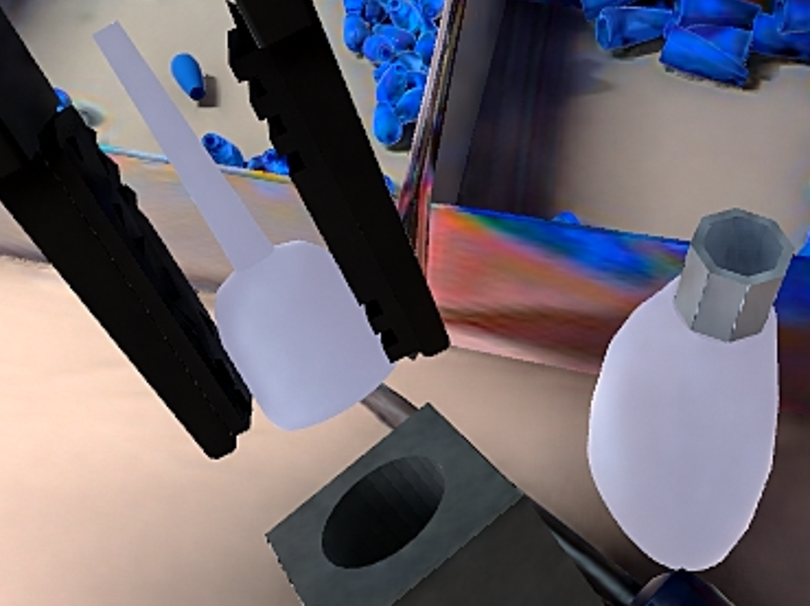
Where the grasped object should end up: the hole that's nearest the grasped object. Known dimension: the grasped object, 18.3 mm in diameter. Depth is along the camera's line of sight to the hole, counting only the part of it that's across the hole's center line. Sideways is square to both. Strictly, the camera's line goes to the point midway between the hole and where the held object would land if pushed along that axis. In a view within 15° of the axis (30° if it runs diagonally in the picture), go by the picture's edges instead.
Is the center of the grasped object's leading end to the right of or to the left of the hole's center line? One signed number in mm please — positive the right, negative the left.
5.6

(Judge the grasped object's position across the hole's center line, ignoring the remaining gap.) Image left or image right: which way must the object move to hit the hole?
Image left

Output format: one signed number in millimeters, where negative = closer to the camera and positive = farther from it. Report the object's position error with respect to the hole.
1.1

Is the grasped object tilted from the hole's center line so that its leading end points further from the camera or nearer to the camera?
nearer

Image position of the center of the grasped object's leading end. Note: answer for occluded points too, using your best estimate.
x=336, y=385

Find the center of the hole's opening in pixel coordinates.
x=382, y=510

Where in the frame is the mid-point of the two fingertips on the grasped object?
x=323, y=369

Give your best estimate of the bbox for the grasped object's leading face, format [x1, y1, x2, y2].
[271, 341, 402, 432]

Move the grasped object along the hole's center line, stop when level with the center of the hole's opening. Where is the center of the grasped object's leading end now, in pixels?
x=412, y=479
